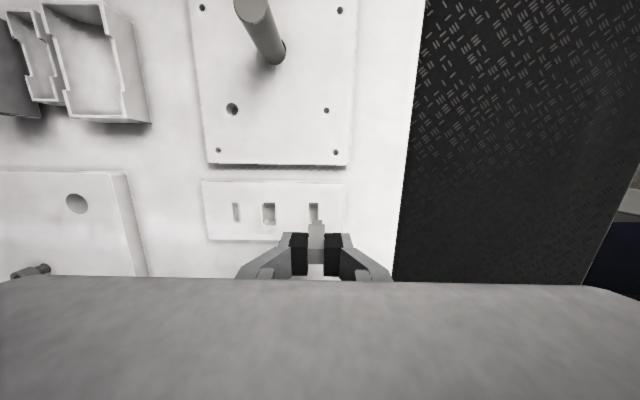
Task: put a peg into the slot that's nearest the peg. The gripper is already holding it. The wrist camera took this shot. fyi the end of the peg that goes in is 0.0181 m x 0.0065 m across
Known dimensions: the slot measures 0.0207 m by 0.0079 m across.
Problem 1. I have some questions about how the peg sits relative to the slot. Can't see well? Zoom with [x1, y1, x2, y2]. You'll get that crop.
[270, 180, 370, 280]
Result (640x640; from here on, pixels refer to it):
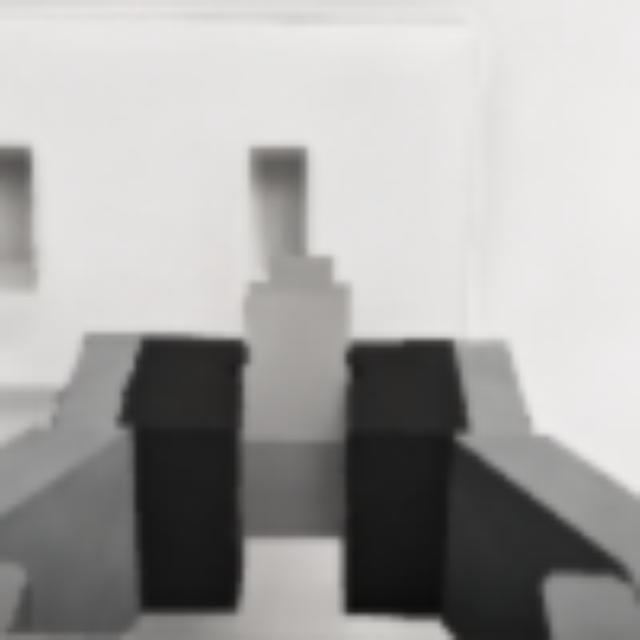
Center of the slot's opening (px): (277, 226)
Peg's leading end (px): (300, 336)
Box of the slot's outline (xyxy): [246, 149, 308, 300]
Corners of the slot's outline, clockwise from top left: (247, 149), (308, 150), (306, 300), (246, 299)
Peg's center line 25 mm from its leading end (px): (293, 486)

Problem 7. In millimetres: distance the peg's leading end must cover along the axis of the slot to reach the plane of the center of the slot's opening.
Can't tell exactly from this far: about 33 to 49 mm. A closer look would settle it.
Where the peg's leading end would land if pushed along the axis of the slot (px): (305, 226)
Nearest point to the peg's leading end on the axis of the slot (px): (264, 335)
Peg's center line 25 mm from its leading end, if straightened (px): (295, 461)
